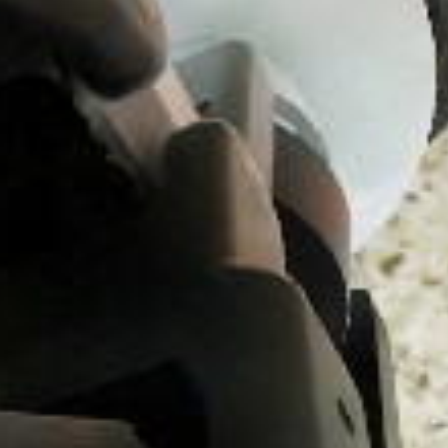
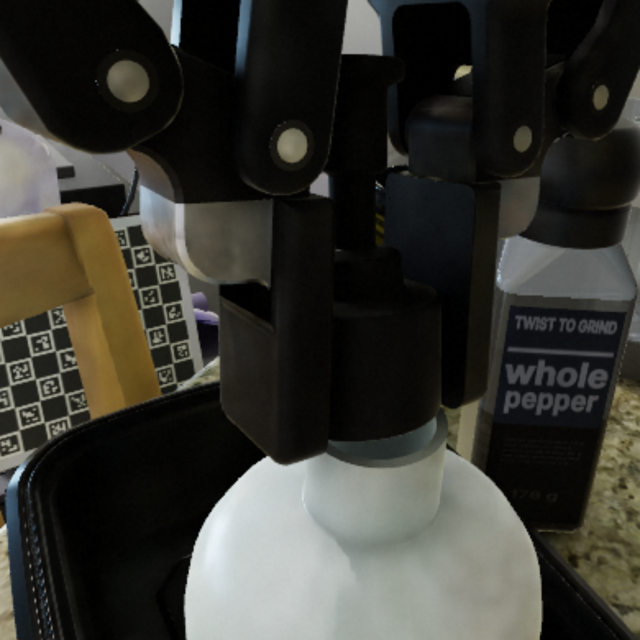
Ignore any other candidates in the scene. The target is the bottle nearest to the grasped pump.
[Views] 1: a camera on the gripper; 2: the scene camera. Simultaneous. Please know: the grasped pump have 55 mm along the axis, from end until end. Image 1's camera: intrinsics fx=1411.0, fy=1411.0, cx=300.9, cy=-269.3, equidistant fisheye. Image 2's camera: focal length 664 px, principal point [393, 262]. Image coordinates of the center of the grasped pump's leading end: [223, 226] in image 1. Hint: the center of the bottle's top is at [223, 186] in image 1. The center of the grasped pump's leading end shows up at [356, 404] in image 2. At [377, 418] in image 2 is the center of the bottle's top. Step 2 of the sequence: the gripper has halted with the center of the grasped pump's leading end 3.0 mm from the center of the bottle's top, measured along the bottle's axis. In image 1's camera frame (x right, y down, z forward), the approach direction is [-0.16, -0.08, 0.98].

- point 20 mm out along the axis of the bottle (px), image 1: [246, 265]
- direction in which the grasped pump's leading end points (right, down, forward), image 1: [0.04, -0.10, 0.99]
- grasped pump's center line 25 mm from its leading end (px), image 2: [354, 256]
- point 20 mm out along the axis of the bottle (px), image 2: [384, 313]
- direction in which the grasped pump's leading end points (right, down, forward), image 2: [0.00, 0.98, 0.21]
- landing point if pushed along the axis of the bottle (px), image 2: [356, 419]
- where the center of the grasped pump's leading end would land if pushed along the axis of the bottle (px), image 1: [220, 215]

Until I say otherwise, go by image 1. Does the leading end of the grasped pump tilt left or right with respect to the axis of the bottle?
right

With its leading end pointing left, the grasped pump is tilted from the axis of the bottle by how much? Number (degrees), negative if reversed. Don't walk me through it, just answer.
-11.5

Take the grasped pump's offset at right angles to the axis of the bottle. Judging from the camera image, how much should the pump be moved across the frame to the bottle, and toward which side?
1.2 mm toward the right

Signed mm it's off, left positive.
1.2 mm

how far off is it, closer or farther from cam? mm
farther, 3.4 mm

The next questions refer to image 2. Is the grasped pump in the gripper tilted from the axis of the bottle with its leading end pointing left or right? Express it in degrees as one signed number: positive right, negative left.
3.7

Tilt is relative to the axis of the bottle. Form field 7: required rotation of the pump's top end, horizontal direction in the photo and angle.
Right, 3.7°

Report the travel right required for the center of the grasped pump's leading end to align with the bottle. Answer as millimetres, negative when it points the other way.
3.6

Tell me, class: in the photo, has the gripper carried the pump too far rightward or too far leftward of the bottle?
It has carried it too far leftward.

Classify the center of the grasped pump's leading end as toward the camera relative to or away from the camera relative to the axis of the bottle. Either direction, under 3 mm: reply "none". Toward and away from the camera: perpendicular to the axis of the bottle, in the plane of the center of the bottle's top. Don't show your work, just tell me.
none
